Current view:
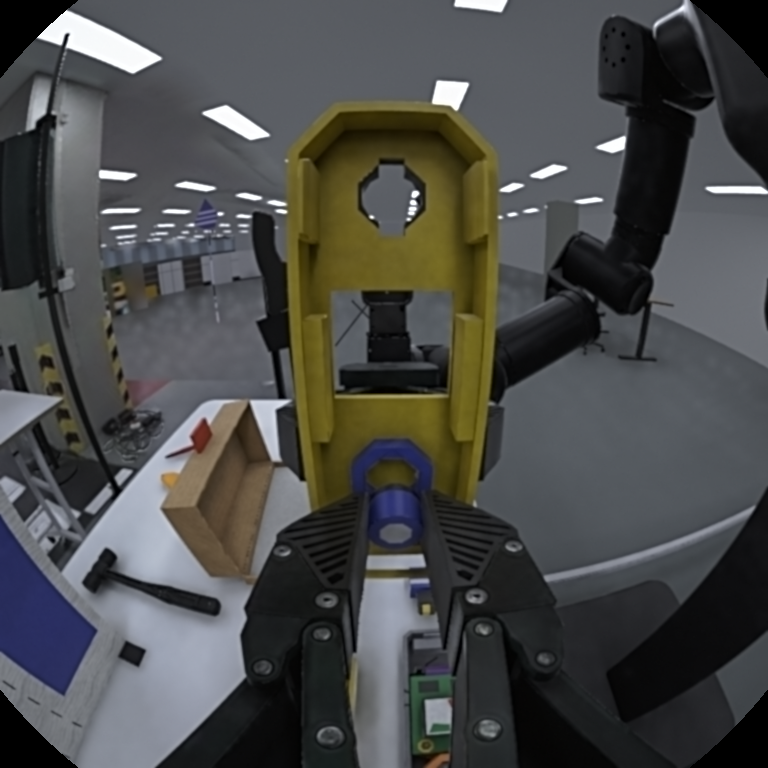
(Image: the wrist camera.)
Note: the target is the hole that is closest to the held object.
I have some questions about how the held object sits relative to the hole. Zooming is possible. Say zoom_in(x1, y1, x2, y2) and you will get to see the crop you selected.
zoom_in(330, 440, 470, 580)
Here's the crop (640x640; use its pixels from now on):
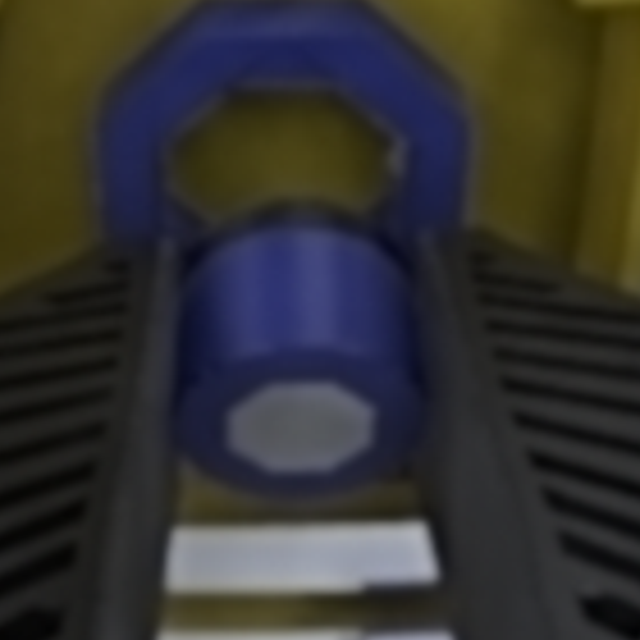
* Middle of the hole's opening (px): (282, 193)
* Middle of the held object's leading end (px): (293, 269)
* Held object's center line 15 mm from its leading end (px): (298, 389)
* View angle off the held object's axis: 46 degrees
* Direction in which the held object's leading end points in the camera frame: [-0.01, -0.44, 0.90]
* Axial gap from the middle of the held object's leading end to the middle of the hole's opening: 7.3 mm
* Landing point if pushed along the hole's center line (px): (290, 223)
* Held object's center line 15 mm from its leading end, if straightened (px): (299, 374)

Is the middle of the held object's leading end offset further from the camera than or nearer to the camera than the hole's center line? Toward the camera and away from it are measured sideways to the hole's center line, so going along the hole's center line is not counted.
Further

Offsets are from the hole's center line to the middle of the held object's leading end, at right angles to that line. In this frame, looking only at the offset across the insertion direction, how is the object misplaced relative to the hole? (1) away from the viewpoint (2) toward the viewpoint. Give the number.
1

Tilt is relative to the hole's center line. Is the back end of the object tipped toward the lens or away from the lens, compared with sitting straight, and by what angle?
Away from the lens, 7°

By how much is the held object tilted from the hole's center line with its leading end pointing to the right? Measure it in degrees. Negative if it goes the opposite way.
0

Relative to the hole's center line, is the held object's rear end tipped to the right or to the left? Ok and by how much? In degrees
0 degrees
